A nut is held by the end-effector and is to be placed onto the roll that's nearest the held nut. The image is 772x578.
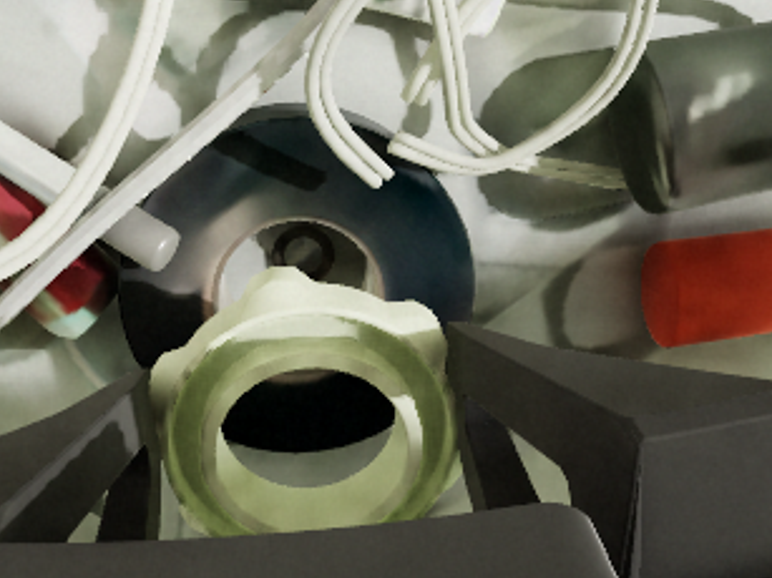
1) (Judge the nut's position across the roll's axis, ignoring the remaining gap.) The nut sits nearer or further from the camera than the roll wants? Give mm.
Further, 5 mm.

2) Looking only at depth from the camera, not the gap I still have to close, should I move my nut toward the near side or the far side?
Toward the near side.

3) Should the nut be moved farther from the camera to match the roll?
No
